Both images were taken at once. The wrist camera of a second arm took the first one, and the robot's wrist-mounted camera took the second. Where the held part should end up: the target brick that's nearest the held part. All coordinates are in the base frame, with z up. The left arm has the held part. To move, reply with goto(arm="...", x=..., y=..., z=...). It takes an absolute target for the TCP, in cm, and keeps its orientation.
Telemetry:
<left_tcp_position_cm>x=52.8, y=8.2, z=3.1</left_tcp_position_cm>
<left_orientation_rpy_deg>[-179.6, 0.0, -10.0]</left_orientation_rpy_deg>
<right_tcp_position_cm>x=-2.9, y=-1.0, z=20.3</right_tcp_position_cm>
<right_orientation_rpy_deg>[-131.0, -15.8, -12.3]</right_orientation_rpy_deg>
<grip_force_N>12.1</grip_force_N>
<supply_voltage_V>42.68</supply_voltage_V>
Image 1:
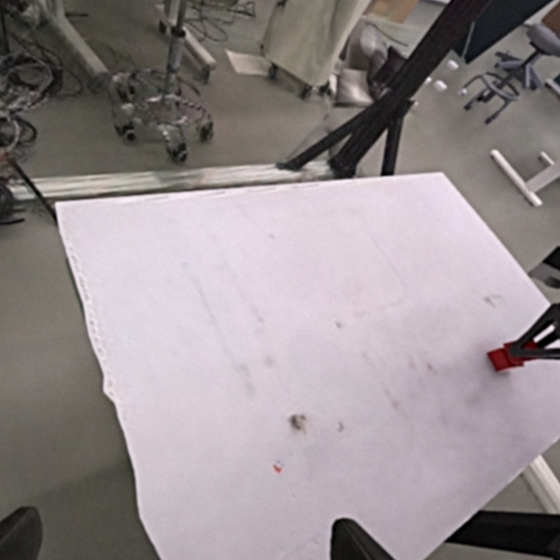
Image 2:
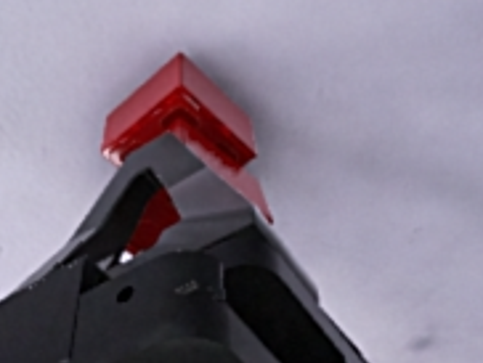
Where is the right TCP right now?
x=-2.9, y=-1.0, z=20.3
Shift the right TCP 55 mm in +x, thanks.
goto(arm="right", x=2.6, y=-1.0, z=20.3)
